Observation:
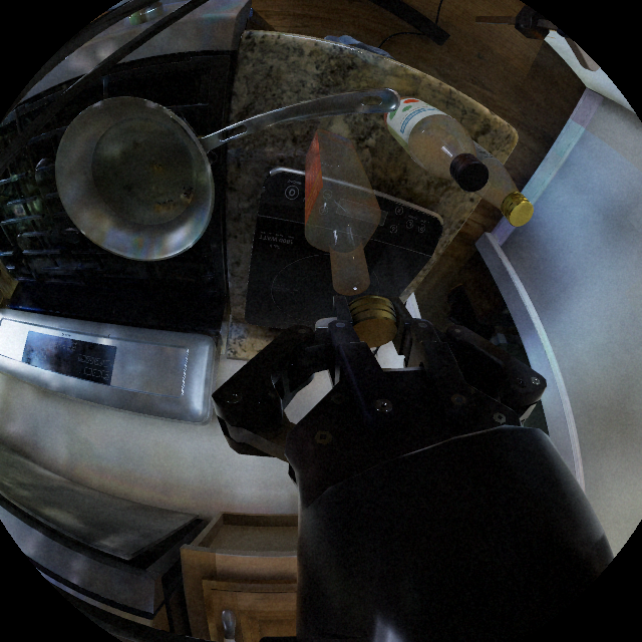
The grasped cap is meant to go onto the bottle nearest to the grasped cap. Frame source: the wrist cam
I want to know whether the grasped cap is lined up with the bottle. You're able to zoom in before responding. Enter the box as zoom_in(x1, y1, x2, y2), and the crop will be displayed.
zoom_in(310, 240, 430, 360)
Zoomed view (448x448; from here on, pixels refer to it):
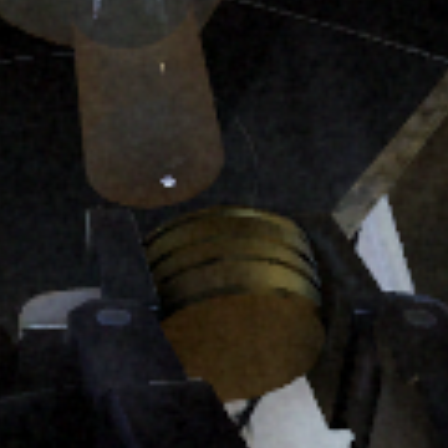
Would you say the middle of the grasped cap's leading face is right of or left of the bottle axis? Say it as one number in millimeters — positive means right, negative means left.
8
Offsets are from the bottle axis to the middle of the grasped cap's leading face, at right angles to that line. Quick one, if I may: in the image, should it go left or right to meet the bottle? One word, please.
left
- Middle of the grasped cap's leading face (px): [220, 269]
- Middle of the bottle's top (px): [155, 164]
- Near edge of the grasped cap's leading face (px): [212, 206]
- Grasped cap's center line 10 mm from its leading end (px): [228, 318]
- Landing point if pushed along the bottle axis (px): [201, 165]
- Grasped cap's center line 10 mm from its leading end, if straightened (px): [228, 321]
